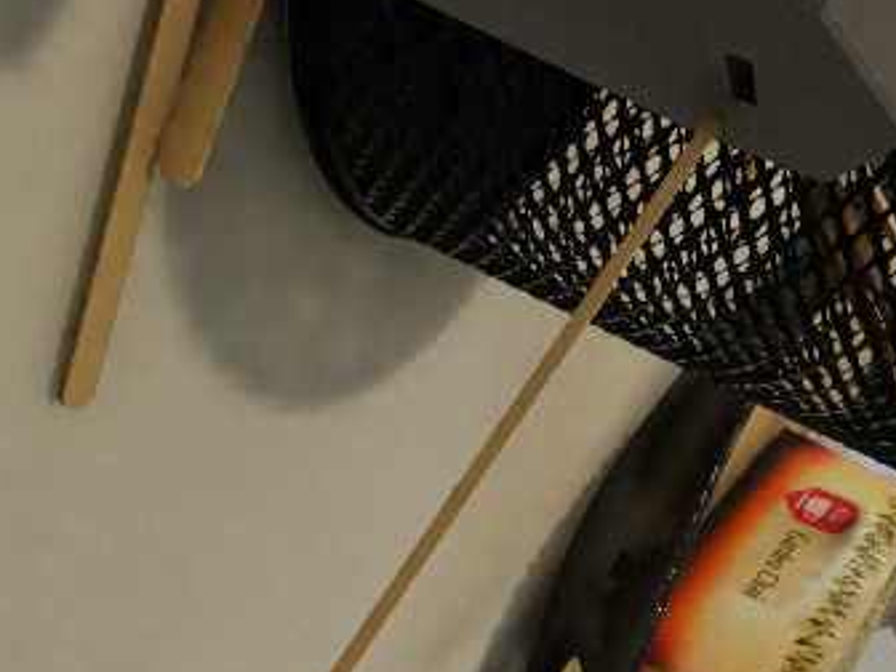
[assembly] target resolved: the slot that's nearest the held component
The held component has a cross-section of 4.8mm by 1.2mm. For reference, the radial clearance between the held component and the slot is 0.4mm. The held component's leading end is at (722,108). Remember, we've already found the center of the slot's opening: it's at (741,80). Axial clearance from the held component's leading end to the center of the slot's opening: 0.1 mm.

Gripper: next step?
Tilt the held component's rear end 5° right, pivoting on its leading end. Roll it 21° counterclockwise, as seen from its rear end. Move the held component 5 mm toward the camera. Then guide it straight in.
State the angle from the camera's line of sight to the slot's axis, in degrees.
65
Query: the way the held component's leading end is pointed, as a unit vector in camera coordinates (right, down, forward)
[0.56, -0.83, 0.06]
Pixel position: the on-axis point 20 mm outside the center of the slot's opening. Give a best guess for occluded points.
(598,333)
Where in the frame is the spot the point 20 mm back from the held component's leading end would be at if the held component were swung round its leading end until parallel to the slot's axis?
(588,347)
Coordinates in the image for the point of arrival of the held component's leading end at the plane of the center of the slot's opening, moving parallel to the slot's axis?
(723,107)
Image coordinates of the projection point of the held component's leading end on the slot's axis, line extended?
(740,81)
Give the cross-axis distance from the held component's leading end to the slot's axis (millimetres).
5
